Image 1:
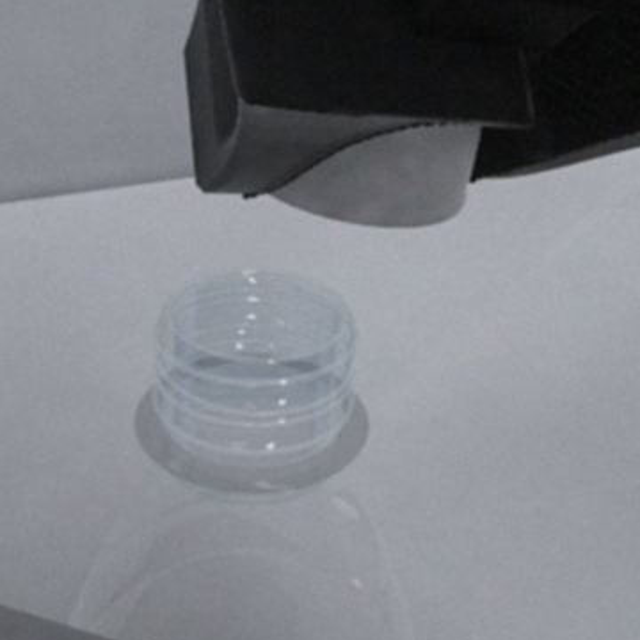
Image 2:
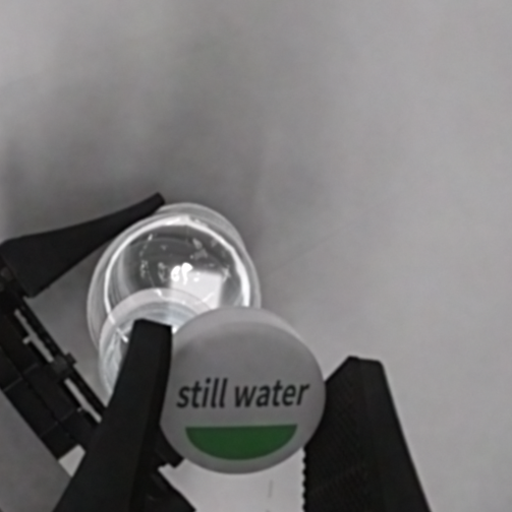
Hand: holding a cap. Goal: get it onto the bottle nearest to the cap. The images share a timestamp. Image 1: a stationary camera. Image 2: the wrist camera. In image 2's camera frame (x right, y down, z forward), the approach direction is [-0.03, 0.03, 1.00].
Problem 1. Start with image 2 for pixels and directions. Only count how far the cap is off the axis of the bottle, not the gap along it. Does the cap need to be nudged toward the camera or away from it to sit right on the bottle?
Away from it

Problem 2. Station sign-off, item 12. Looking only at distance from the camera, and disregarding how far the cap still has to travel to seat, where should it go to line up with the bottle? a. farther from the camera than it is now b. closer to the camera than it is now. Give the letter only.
a

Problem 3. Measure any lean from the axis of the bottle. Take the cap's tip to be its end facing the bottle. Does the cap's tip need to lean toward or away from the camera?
It needs to lean away from the camera.

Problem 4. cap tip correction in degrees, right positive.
6
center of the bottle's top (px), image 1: (258, 309)
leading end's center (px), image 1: (353, 176)
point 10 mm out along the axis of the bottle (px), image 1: (261, 242)
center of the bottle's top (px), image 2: (156, 372)
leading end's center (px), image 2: (234, 380)
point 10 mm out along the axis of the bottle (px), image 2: (152, 387)
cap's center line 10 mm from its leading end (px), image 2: (241, 400)
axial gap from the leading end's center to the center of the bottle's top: 15 mm
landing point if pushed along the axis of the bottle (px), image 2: (231, 359)
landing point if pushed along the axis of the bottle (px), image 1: (345, 271)
